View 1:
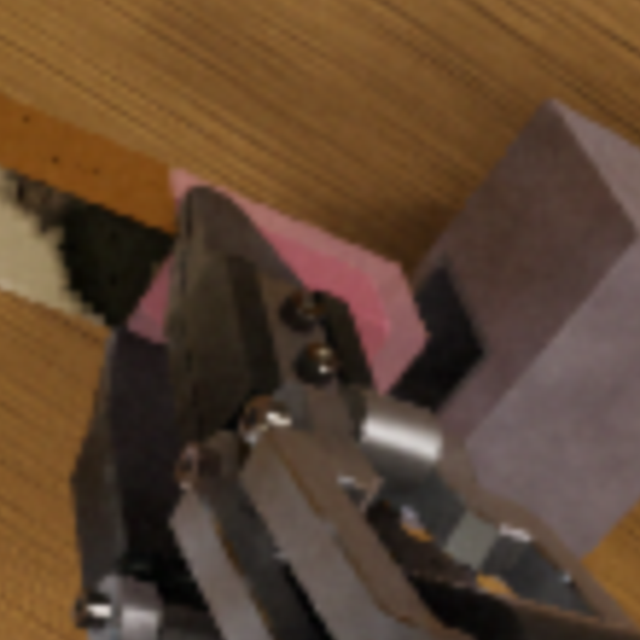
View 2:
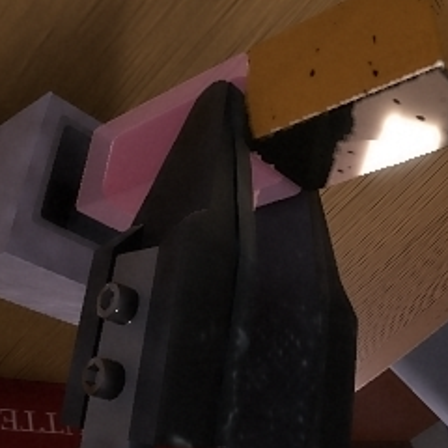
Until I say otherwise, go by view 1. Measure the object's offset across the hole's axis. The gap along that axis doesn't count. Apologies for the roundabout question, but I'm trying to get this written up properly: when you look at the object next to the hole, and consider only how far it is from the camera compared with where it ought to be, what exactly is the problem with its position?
It's too close to the camera
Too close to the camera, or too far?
Too close.
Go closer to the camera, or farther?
Farther.
